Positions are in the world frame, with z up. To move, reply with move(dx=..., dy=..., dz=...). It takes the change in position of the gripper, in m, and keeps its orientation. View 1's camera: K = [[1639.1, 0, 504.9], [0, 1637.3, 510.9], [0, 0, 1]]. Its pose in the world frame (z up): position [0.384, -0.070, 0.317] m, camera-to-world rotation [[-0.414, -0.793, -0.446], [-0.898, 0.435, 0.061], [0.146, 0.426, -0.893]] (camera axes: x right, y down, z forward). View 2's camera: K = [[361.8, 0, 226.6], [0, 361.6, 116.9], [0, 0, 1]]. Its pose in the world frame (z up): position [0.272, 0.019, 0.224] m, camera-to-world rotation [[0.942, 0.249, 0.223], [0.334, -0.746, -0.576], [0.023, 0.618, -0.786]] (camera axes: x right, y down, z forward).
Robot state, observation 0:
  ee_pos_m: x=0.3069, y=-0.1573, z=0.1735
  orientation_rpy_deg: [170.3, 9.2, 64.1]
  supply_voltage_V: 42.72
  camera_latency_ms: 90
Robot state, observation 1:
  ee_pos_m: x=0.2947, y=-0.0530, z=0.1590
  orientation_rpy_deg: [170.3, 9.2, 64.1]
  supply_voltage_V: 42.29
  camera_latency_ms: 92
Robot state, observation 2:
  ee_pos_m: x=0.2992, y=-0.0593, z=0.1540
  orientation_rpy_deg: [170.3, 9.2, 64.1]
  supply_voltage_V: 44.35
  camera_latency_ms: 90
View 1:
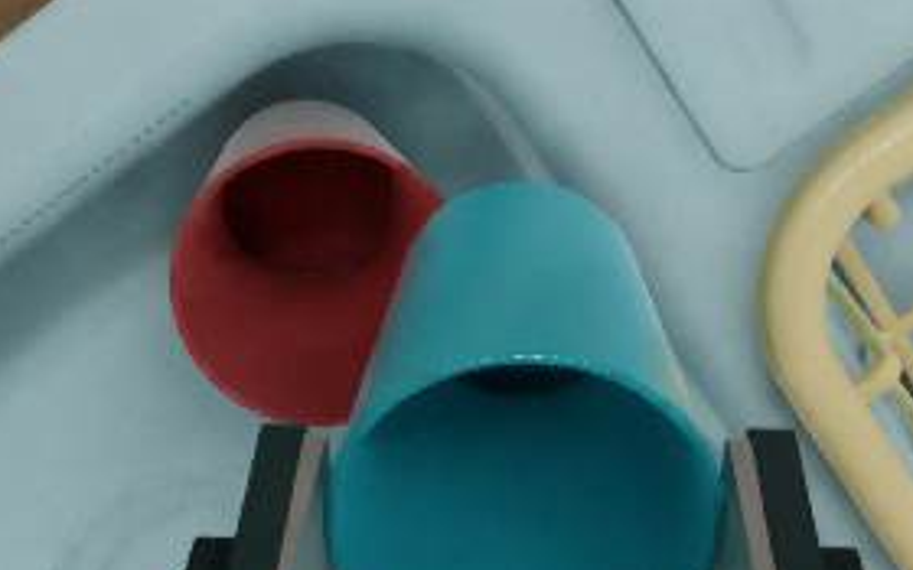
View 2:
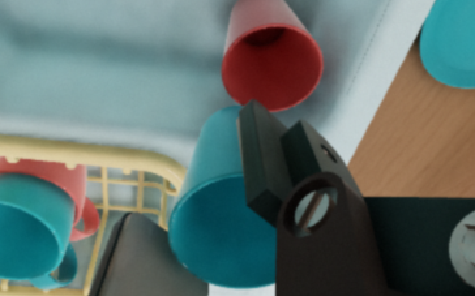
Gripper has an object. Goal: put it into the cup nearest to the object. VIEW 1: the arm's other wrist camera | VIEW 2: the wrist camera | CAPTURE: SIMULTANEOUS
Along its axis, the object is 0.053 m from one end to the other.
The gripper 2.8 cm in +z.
move(dx=0.0000, dy=0.0000, dz=0.0280)

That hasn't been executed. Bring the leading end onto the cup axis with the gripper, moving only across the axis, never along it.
move(dx=0.0066, dy=0.0244, dz=0.0000)
